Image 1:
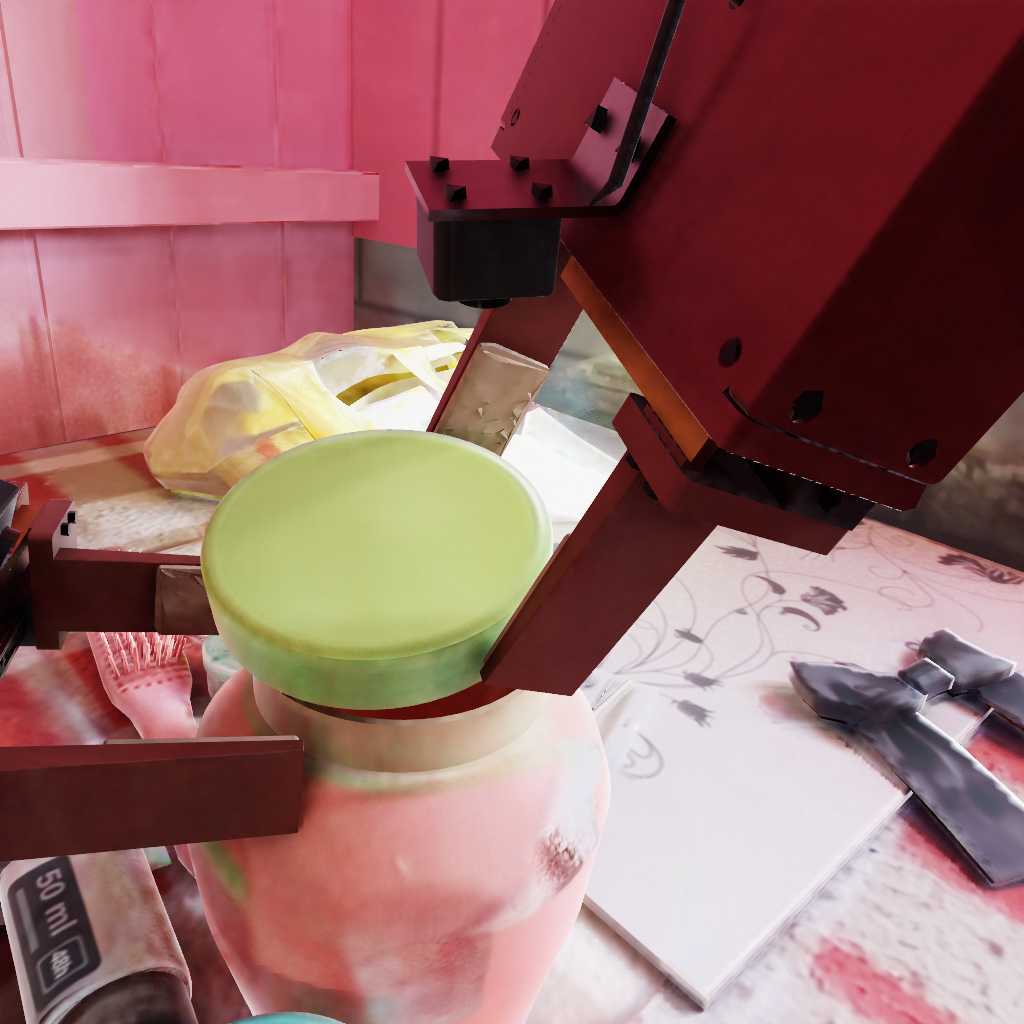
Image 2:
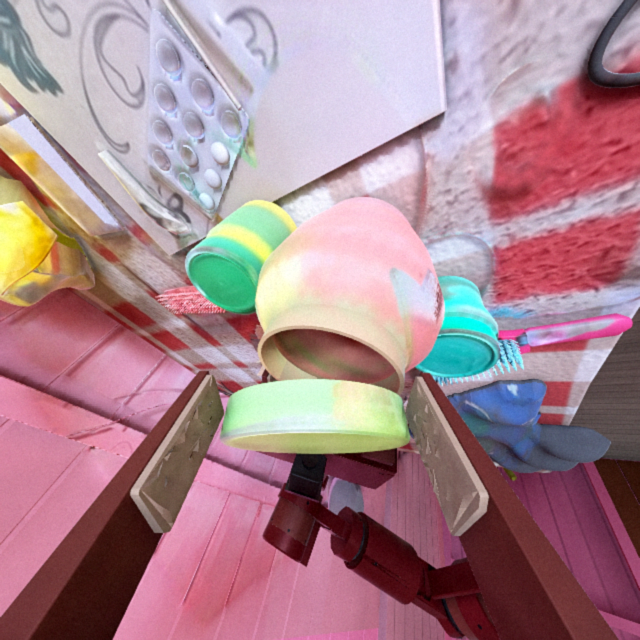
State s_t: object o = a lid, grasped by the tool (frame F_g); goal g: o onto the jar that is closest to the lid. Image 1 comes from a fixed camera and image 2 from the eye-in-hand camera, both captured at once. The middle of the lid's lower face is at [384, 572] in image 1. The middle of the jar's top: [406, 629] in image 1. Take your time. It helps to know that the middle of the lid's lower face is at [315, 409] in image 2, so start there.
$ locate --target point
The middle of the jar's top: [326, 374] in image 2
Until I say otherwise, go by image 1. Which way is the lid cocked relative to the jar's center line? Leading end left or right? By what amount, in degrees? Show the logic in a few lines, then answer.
Leading end at [384, 572]
10 mm back along its center line: [382, 543]
If it were straight, that would be at [385, 537]
The difference has a component of 2.7 px left
At about 4.08 px/mm, that's 2.7 / 4.08 = 0.7 mm
Its tail end leans asin(0.7 / 10) = 4° that way, so its leading end points right
Final answer: 4° right
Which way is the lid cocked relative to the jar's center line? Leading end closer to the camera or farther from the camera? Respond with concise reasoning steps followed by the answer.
If it were straight, the lid would be seen about 61° from end-on
It's seen about 46° from end-on
Its tail end leans 61 - 46 = 15° closer to the camera, so its leading end points farther from the camera
Final answer: Farther
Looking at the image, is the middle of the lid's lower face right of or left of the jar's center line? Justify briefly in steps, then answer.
Leading end at [384, 572], jar at [406, 629]
Gap along the axis ≈ 16.9 mm
Pushed straight on, it lands at [384, 629]
Its miss has a component of 22.1 px left
Scale that way ≈ 3.84 px/mm
Offset = 22.1 / 3.84 = 5.8 mm
Final answer: Left
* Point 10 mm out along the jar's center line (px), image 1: [406, 596]
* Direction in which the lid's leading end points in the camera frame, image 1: [-0.04, 0.76, 0.65]
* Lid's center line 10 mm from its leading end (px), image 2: [315, 431]
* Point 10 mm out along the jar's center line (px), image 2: [321, 392]
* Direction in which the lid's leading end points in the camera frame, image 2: [0.00, -0.81, 0.58]
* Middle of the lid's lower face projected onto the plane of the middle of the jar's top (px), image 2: [324, 379]
